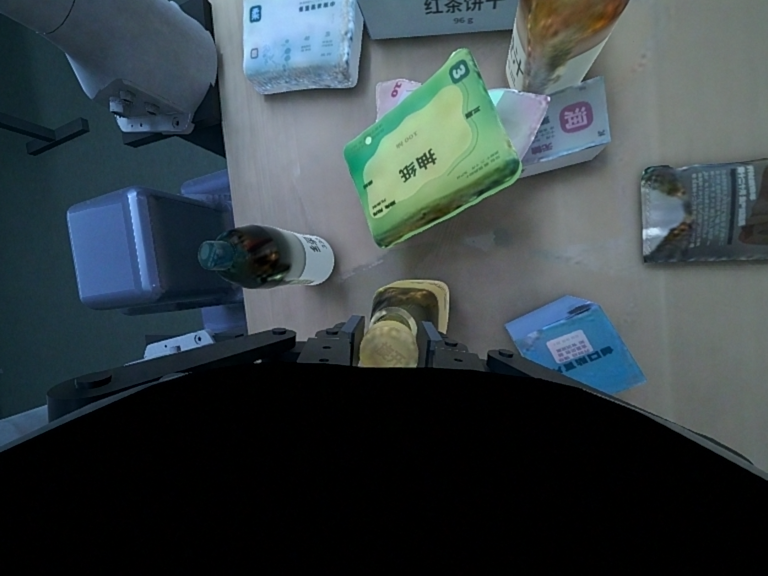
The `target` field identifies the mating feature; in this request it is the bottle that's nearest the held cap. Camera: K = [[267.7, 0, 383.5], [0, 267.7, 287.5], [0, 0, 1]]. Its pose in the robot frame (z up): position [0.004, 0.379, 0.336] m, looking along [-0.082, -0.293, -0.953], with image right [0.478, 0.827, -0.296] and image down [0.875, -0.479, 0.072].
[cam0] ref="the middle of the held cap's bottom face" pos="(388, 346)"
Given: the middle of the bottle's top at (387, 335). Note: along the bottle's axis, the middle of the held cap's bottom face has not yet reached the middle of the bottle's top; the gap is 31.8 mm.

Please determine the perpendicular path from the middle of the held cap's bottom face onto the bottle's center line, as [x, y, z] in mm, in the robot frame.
[-2.5, -10.1, 0.0]
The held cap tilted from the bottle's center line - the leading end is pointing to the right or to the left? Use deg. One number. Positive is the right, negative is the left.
-14
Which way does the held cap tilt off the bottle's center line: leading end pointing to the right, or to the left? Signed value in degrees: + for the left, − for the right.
14
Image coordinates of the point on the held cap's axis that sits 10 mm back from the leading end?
(388, 352)
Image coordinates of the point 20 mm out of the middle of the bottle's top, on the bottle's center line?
(378, 343)
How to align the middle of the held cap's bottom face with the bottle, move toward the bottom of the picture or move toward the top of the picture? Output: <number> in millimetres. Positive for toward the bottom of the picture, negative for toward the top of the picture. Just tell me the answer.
2.9
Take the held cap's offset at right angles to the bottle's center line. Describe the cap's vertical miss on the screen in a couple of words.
Too far up
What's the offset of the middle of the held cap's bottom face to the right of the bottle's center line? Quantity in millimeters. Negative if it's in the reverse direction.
10.0
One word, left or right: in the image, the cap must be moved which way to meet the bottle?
left
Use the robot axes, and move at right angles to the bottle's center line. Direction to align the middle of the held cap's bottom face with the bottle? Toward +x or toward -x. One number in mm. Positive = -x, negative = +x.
2.5
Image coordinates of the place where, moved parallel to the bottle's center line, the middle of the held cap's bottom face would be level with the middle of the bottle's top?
(402, 332)
